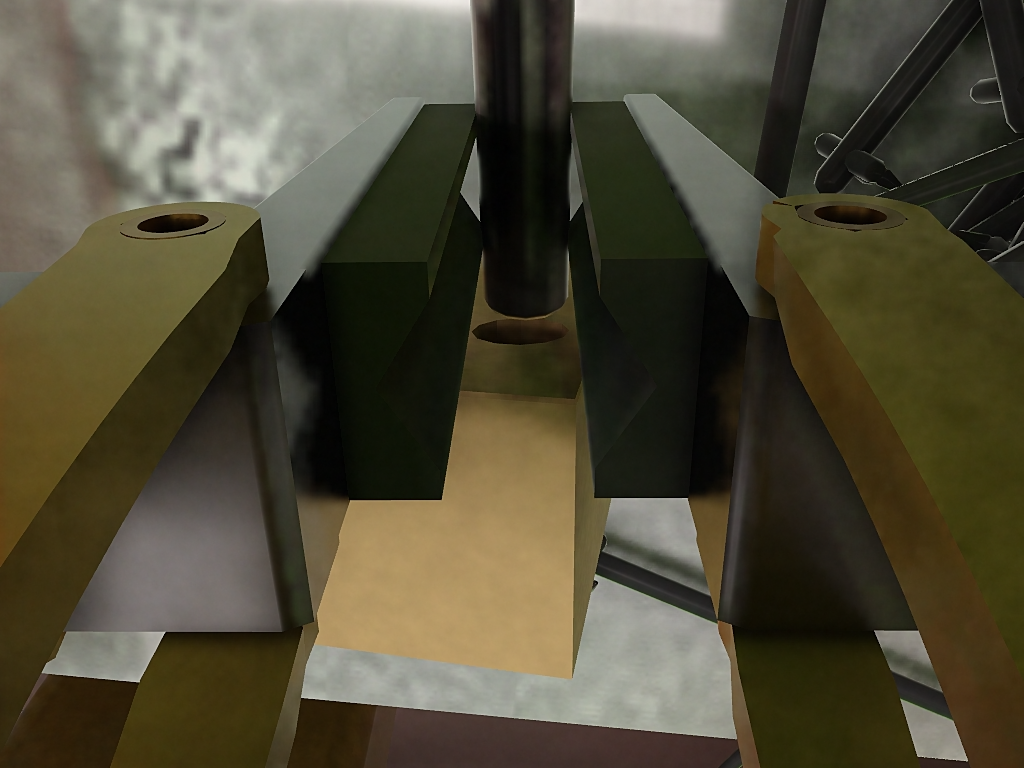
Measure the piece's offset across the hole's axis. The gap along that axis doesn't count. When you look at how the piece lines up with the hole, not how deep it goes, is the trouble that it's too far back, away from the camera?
Yes
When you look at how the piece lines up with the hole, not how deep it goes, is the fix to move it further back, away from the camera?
No
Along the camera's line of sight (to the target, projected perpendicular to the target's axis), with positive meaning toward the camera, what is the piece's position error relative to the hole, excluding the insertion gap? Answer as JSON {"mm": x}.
{"mm": -1.7}
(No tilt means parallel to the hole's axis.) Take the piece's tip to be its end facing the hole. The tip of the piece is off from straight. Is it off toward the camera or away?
away
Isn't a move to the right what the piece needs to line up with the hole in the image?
No
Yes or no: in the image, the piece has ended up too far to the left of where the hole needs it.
No
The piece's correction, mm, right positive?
-0.9 mm
